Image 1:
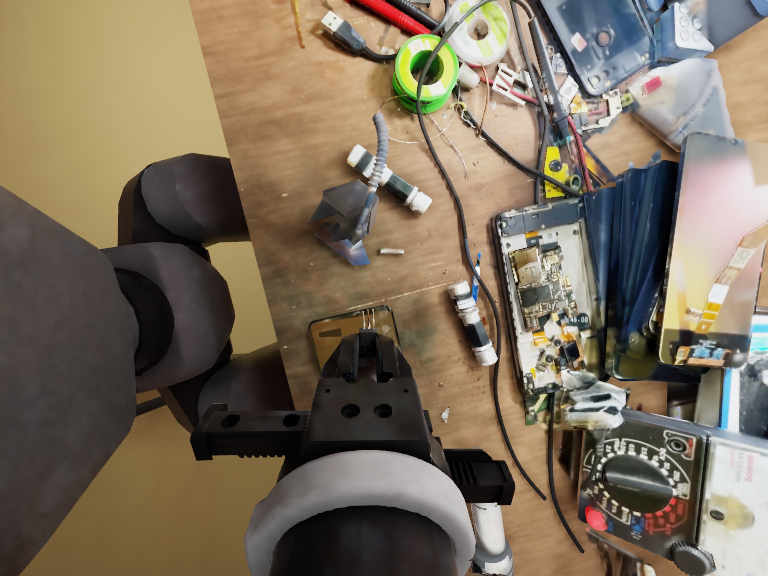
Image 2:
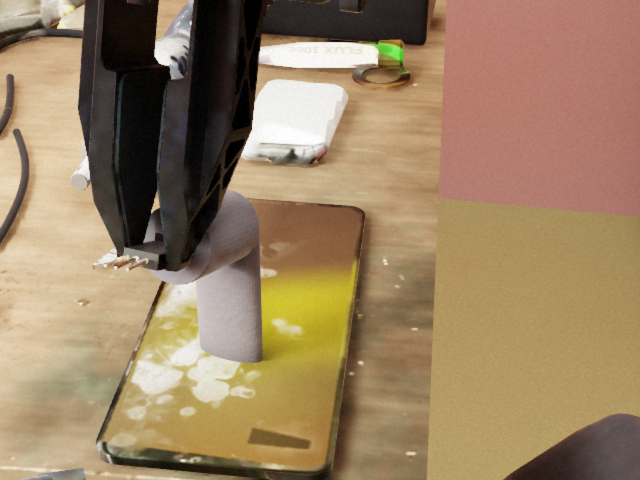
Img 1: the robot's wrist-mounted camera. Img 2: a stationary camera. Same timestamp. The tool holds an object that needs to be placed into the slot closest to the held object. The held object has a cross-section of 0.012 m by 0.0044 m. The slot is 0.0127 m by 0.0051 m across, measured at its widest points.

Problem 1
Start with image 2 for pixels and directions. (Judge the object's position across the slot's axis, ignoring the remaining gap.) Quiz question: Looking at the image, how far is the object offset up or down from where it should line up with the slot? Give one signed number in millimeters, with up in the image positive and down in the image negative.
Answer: -1.4 mm
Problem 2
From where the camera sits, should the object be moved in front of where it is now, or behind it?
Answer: in front
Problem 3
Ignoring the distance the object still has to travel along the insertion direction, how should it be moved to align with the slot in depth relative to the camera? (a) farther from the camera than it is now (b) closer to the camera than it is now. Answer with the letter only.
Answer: b
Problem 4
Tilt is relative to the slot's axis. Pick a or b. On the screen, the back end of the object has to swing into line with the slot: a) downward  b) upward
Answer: a
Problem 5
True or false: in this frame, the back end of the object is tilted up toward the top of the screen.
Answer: True
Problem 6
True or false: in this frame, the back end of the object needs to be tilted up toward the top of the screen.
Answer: False
